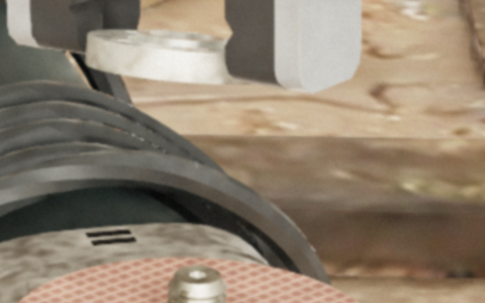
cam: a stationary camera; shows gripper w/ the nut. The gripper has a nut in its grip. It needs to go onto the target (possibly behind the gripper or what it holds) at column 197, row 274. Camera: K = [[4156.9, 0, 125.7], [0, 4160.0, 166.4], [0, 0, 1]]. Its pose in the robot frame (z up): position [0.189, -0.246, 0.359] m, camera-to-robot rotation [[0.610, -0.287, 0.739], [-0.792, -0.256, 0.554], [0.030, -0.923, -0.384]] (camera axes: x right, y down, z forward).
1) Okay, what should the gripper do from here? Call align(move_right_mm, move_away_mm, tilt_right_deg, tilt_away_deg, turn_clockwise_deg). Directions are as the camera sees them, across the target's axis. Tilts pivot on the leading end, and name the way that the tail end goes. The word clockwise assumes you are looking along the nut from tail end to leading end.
align(4.7, -0.6, -3, -15, 0)
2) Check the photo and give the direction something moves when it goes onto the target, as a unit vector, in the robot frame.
[0.00, 0.00, -1.00]
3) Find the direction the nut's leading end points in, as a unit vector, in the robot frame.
[-0.24, -0.11, -0.96]
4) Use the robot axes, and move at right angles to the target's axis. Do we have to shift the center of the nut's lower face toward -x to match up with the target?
No
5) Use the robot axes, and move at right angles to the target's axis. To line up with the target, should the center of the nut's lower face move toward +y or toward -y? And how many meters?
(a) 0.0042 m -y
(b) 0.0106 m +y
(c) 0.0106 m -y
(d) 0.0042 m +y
a
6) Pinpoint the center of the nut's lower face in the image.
[177, 72]
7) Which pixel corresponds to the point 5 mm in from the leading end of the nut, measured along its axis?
[179, 41]
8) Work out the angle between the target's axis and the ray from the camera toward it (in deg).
66
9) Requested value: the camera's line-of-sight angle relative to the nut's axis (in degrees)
84
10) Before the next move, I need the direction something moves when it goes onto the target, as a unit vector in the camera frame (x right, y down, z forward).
[-0.03, 0.92, 0.38]
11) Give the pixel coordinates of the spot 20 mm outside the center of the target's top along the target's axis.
[202, 162]
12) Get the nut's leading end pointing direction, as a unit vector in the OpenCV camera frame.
[-0.09, 0.99, 0.13]
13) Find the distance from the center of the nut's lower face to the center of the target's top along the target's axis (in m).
0.0355
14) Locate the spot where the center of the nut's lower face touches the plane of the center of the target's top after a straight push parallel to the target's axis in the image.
[169, 272]
